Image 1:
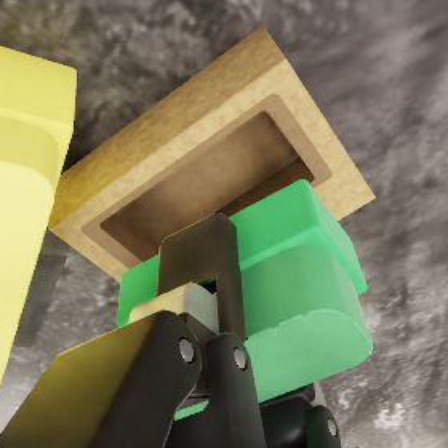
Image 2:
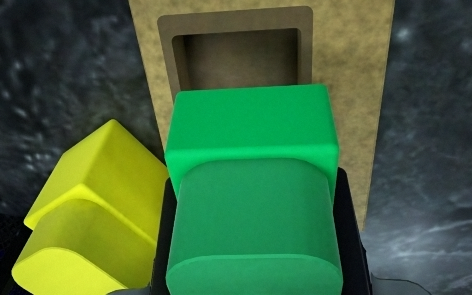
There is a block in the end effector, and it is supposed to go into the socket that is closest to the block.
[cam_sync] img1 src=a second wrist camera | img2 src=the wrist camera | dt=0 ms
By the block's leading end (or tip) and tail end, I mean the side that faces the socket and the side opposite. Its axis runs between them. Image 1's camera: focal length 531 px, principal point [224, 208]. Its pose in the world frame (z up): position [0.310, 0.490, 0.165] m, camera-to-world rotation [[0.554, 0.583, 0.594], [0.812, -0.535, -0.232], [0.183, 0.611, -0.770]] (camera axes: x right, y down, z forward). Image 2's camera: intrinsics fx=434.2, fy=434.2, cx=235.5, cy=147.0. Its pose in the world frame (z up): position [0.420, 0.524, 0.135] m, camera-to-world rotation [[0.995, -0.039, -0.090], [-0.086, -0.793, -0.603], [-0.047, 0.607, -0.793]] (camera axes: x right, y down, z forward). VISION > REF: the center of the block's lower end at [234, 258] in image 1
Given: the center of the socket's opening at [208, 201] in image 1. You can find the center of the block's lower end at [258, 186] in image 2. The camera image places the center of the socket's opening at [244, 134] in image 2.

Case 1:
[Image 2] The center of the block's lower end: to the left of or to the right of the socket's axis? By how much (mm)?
4.3 mm right

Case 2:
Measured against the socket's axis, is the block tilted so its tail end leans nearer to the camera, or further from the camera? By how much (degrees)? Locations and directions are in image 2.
7 degrees further

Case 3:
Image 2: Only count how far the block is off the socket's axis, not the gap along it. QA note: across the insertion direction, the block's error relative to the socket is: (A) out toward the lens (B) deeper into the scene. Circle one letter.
A

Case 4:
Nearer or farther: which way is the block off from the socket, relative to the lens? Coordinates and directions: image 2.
Nearer
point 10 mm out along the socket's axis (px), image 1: [213, 220]
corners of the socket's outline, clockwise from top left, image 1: [97, 225], [264, 108], [316, 179], [162, 278]
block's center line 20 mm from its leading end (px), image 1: [241, 313]
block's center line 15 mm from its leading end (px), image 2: [258, 235]
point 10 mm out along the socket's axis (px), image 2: [243, 154]
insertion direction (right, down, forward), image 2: [0.05, -0.61, 0.79]
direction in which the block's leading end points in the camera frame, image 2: [0.03, -0.71, 0.71]
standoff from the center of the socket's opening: 25.4 mm
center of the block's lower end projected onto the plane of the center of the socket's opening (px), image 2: [258, 129]
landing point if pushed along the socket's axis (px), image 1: [220, 206]

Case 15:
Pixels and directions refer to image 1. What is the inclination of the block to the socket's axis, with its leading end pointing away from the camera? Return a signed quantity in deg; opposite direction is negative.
-3

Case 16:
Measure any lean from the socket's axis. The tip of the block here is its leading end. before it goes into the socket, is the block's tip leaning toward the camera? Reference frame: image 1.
yes
